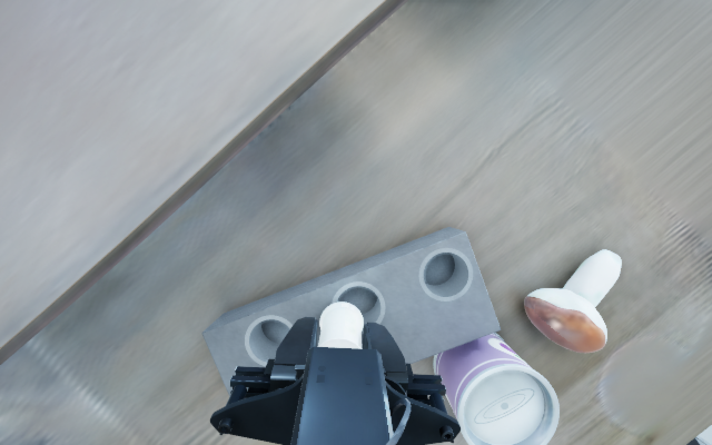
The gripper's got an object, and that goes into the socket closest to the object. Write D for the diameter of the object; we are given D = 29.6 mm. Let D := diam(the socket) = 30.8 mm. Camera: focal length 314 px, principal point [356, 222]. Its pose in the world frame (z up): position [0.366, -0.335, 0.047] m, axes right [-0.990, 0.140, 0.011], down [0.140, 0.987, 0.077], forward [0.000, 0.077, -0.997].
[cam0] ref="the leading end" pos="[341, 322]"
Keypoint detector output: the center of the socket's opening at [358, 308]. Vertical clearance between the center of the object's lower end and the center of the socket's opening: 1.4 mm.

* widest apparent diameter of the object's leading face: 43 px
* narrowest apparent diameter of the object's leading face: 41 px
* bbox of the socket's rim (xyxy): [335, 286, 380, 330]
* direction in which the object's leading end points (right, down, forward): [-0.01, -0.15, 0.99]
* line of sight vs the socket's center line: 20°
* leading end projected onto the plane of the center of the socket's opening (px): [341, 321]

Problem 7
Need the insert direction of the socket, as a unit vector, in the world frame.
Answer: [0.00, 0.00, -1.00]

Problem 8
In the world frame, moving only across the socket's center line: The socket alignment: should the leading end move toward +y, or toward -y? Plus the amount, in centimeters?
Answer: -y, 0.76 cm

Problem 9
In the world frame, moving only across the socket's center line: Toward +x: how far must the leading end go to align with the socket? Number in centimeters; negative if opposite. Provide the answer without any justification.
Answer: -1.26

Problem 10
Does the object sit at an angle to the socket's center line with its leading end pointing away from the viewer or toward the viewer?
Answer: toward

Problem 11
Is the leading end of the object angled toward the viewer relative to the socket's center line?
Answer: yes

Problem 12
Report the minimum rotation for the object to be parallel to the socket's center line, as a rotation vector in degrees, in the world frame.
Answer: [4, 0, 0]

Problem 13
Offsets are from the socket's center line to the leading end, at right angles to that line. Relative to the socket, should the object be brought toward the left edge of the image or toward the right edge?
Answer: It should be brought toward the right edge.

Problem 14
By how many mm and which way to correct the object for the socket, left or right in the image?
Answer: 11.2 mm right

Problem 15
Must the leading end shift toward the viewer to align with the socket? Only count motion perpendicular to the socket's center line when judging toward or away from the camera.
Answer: yes

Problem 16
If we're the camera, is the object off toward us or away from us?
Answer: away from us
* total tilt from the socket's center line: 4°
